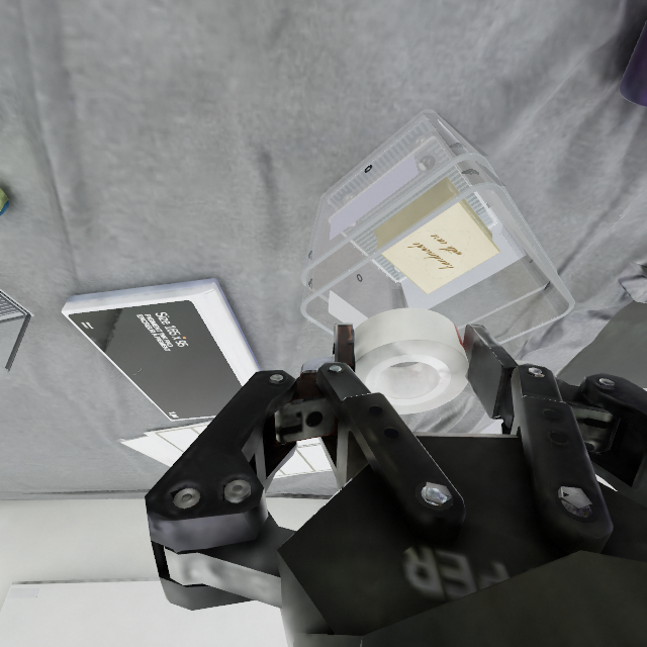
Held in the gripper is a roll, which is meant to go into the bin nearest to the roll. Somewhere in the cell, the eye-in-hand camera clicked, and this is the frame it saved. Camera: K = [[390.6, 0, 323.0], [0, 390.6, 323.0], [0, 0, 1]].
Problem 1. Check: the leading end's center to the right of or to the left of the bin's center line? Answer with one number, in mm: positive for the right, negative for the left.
-20.7
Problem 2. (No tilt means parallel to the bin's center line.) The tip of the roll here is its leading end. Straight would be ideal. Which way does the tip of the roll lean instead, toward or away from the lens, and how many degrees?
Away from the lens, 5.9°
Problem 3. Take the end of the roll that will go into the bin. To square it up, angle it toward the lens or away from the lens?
Toward the lens
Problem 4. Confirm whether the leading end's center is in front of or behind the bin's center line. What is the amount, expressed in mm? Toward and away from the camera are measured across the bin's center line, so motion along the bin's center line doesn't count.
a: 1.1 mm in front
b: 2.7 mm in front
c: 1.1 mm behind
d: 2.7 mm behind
d
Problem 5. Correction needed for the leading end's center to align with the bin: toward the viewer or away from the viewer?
Toward
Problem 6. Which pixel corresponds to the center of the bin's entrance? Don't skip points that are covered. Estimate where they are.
(438, 309)
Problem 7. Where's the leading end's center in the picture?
(401, 348)
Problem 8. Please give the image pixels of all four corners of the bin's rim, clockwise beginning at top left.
(298, 309), (489, 181), (574, 309), (409, 382)
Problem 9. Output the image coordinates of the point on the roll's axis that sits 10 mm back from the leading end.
(404, 365)
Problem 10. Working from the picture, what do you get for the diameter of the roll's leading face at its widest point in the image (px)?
116
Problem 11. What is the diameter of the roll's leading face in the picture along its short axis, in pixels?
74
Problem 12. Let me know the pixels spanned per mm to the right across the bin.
2.2
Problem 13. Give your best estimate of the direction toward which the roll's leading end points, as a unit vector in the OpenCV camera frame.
[0.01, -0.71, 0.71]
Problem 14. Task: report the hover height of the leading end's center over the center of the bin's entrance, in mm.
16.1
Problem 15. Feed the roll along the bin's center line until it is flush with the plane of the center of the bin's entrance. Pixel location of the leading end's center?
(396, 322)
